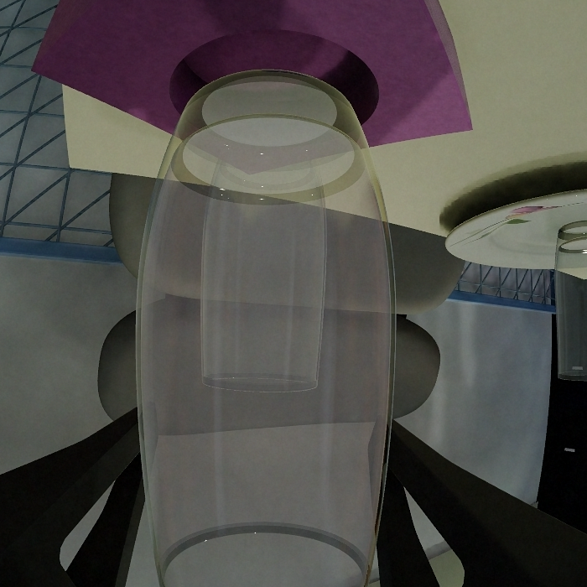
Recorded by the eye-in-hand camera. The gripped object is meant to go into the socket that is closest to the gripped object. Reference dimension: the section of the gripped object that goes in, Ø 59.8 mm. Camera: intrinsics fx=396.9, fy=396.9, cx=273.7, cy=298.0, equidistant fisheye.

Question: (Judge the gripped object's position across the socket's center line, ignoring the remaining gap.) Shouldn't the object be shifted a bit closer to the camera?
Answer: Yes

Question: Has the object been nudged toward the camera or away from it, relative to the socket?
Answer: Away from it

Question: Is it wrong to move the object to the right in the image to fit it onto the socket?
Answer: No

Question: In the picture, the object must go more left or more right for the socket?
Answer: More right
